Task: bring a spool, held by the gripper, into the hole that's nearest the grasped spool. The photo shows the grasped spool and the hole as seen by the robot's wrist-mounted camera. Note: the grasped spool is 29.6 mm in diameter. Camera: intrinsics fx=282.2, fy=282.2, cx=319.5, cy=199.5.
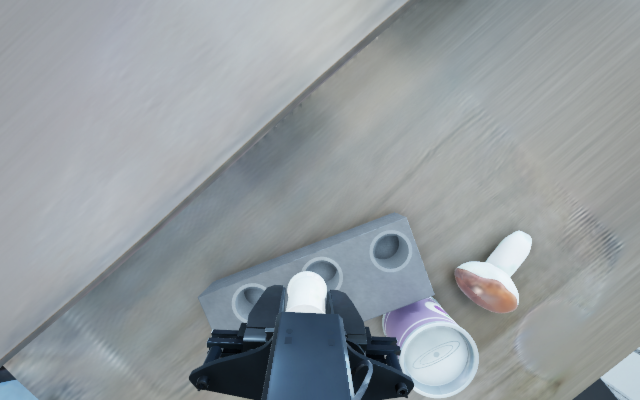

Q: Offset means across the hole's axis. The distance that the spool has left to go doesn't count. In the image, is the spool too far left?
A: Yes
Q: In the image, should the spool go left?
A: No
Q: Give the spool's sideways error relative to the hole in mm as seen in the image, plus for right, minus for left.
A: -11.5 mm
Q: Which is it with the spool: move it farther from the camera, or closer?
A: Move it farther from the camera, 1.3 mm.
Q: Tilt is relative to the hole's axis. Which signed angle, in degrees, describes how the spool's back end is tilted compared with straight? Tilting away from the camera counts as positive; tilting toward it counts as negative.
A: +4.3°
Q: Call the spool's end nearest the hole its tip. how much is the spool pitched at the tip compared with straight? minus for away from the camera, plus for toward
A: +4.3°
